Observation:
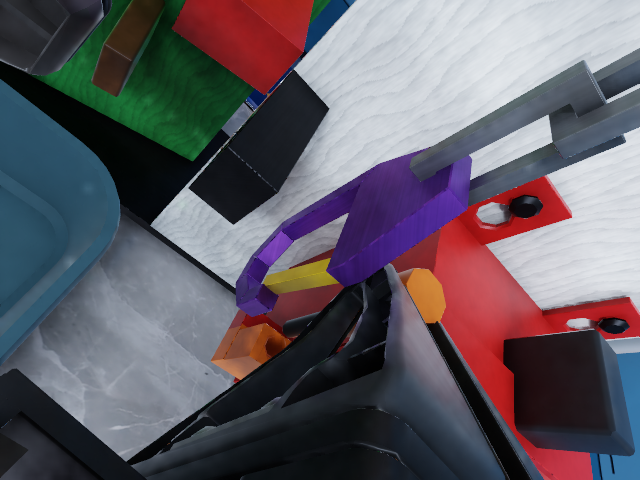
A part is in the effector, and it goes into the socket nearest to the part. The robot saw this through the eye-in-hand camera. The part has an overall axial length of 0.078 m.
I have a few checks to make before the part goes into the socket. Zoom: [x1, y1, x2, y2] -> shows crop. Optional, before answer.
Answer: [250, 280, 350, 380]
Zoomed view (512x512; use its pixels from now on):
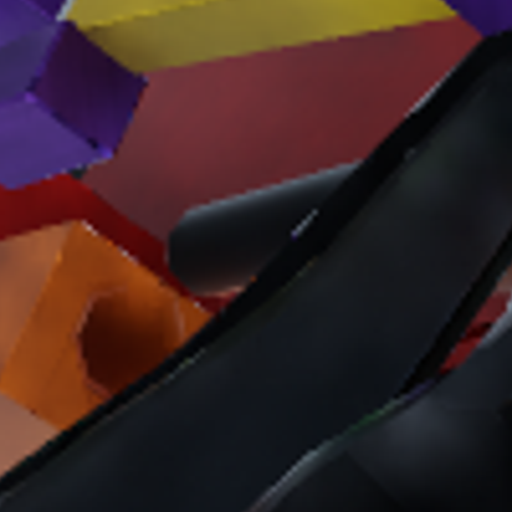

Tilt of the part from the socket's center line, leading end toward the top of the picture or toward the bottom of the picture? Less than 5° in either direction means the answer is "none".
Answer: none

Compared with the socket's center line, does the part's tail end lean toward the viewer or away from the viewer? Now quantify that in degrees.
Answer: 5.9° toward

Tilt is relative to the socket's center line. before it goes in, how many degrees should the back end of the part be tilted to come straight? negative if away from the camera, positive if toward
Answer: -5.9°

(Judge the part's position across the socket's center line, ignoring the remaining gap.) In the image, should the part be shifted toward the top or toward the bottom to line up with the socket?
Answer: Toward the bottom

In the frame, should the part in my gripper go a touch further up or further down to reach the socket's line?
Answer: down

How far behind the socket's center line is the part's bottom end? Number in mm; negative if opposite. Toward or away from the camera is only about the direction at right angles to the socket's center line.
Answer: -0.2

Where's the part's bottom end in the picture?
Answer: (182, 258)

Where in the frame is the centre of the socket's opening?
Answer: (130, 341)

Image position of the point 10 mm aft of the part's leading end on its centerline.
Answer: (243, 242)

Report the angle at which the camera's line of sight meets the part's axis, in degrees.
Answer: 30.3

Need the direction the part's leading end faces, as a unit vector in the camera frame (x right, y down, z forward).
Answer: [-0.57, 0.31, 0.76]

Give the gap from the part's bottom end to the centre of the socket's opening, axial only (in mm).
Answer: 10.1

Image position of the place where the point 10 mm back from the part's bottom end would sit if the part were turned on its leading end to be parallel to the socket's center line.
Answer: (253, 240)

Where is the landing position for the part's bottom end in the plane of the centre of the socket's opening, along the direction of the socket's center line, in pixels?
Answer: (116, 274)

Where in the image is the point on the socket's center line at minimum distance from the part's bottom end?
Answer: (197, 328)
